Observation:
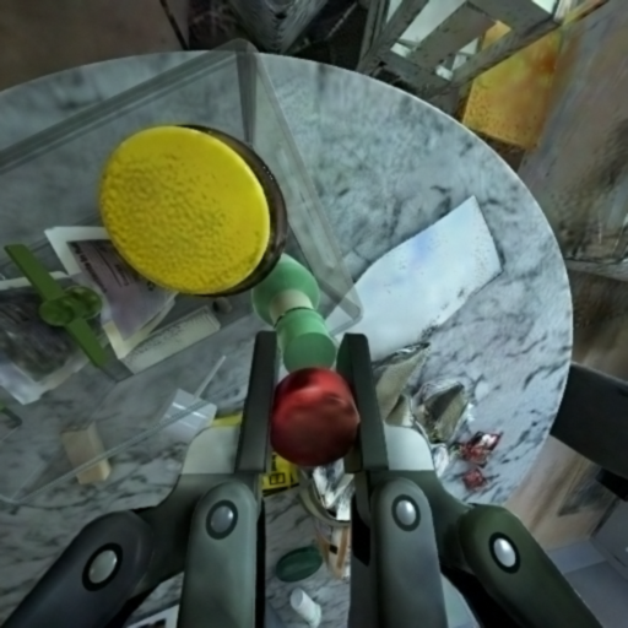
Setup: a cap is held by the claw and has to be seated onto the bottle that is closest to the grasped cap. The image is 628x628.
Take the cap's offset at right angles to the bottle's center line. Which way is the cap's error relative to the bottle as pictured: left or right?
Left
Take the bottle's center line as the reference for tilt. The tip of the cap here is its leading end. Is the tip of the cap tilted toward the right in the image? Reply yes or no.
yes
